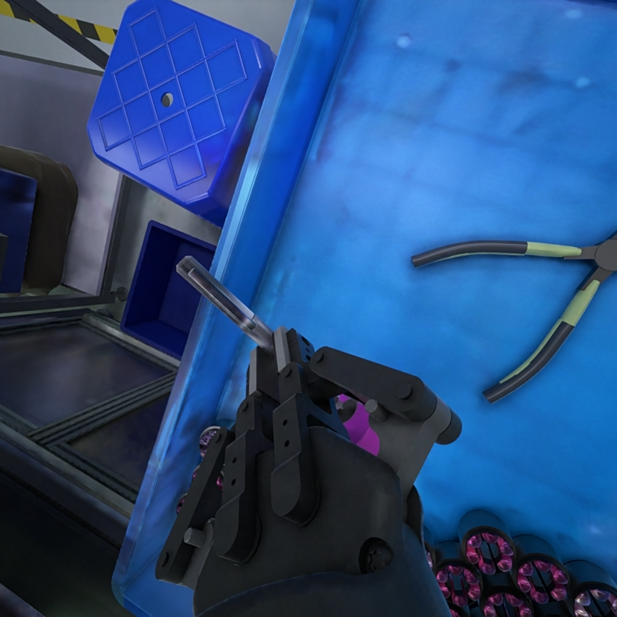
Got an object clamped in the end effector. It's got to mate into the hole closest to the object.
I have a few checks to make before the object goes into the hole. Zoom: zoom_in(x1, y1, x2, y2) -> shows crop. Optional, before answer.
zoom_in(290, 360, 390, 460)
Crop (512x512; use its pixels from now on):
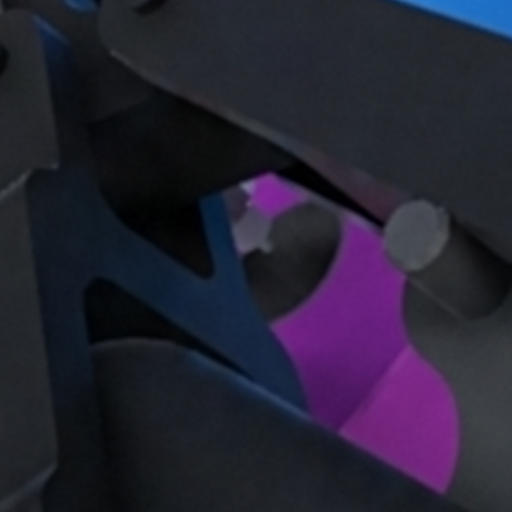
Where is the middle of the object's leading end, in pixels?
(272, 249)
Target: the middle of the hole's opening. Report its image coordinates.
(285, 261)
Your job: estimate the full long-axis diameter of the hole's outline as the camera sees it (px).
142
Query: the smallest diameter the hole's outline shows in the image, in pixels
78
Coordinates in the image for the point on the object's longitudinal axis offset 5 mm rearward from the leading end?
(245, 224)
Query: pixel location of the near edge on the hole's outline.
(315, 289)
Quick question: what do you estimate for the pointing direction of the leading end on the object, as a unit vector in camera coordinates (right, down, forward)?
[0.68, 0.67, 0.30]
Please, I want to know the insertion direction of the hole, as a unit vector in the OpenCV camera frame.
[0.67, 0.68, 0.29]
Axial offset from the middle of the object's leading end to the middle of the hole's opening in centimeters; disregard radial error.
0.13 cm
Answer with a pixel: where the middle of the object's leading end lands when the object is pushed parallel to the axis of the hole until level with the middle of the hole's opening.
(278, 255)
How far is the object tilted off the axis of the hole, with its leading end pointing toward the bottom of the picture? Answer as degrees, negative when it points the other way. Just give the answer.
-1
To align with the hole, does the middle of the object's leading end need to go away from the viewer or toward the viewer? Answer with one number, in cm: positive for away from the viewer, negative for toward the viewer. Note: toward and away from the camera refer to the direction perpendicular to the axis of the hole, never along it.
-0.20
